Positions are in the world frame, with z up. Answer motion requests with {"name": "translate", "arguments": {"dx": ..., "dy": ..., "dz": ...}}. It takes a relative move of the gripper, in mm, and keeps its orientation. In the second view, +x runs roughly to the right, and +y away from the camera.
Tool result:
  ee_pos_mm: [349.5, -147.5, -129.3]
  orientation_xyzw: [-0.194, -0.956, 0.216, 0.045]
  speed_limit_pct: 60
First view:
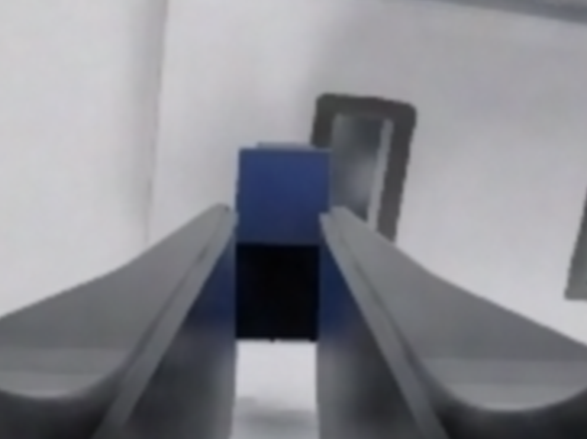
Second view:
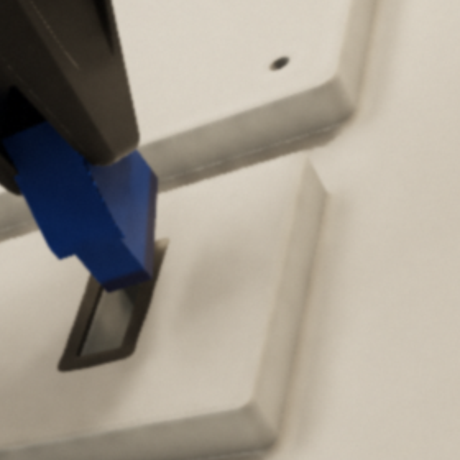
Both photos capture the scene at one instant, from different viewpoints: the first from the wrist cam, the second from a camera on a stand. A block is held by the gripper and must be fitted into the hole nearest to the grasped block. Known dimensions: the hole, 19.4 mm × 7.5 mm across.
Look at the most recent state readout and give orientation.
[-0.194, -0.956, 0.216, 0.045]

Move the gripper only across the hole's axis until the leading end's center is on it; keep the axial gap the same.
{"name": "translate", "arguments": {"dx": -7.7, "dy": 3.8, "dz": 0.0}}
